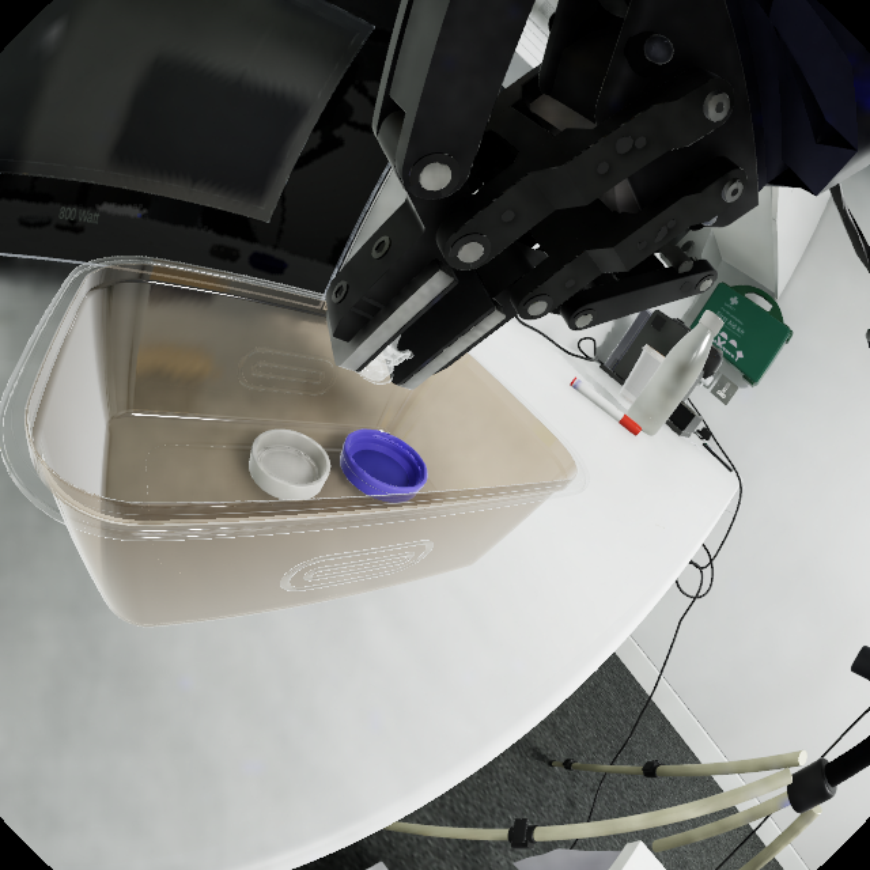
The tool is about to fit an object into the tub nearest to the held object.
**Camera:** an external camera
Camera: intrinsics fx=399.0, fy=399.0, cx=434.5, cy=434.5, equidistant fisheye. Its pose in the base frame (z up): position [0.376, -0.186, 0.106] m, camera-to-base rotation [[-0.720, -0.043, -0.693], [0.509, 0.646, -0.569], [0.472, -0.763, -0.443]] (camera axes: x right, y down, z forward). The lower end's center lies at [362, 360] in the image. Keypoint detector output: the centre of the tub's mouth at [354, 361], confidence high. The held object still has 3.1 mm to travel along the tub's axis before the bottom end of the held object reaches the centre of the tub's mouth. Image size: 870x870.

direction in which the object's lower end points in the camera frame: [-0.70, 0.58, 0.41]
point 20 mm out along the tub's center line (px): [383, 301]
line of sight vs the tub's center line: 68°
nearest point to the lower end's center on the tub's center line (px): [358, 352]
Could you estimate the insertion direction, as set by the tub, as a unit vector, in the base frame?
[0.00, 0.00, -1.00]
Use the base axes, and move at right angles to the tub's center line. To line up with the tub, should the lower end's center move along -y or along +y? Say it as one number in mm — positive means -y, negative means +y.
4.6
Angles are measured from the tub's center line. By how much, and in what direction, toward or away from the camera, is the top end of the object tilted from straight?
4° toward the camera
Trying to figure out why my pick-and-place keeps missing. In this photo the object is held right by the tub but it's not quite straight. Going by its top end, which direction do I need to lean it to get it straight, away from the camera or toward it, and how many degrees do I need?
Away from the camera, 4°
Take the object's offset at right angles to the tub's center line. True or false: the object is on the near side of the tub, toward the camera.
True
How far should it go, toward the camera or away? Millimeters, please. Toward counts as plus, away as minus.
-4.1 mm
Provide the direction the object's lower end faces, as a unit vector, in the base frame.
[0.20, -0.22, -0.96]
